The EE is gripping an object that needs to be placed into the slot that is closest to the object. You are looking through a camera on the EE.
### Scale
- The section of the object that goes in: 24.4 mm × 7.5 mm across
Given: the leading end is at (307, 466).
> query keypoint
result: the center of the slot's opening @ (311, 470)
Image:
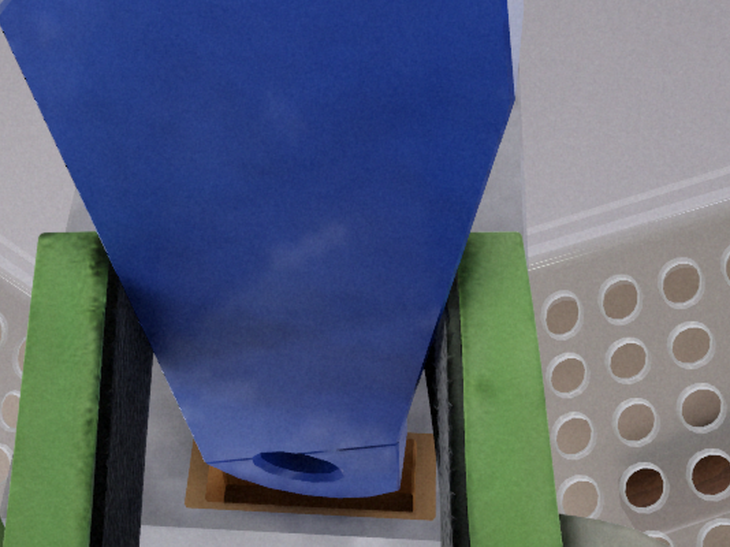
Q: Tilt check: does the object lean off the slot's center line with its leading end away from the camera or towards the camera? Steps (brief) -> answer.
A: If it were straight, the object would be seen about 25° from end-on
It's seen about 16° from end-on
Its rear end leans 25 - 16 = 9° towards the camera, so its leading end points away from the camera
Final answer: away

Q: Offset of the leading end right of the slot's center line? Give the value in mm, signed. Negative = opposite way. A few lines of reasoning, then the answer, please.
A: Leading end at (307, 466), slot at (311, 470)
Gap along the axis ≈ 2.7 mm
Pushed straight in, it lands at (307, 475)
Its miss has a component of 4.4 px left
Scale that way ≈ 7.73 px/mm
Offset = 4.4 / 7.73 = 0.6 mm
Final answer: -0.6

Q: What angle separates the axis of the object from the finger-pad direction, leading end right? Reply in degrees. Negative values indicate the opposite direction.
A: 0

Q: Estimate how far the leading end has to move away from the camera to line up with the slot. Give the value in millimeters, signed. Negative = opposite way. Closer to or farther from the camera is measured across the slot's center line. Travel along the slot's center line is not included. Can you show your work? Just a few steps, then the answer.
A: Leading end at (307, 466), slot at (311, 470)
Gap along the axis ≈ 2.7 mm
Pushed straight in, it lands at (307, 475)
Its miss has a component of 4.5 px towards the camera
Scale that way ≈ 7.25 px/mm
Offset = 4.5 / 7.25 = 0.6 mm
Final answer: 0.6

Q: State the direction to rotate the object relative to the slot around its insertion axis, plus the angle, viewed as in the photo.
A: counterclockwise, 6°

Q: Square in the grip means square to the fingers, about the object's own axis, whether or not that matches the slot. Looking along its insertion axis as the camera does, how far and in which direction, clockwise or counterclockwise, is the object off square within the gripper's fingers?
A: It's 10° clockwise off square in the fingers.

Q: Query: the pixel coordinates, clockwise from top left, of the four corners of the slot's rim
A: (213, 430), (416, 439), (415, 512), (204, 501)

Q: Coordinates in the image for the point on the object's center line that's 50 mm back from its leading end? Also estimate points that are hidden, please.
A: (290, 309)

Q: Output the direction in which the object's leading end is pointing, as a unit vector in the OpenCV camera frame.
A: [0.03, 0.51, 0.86]

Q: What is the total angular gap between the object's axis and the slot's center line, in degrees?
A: 8 deg
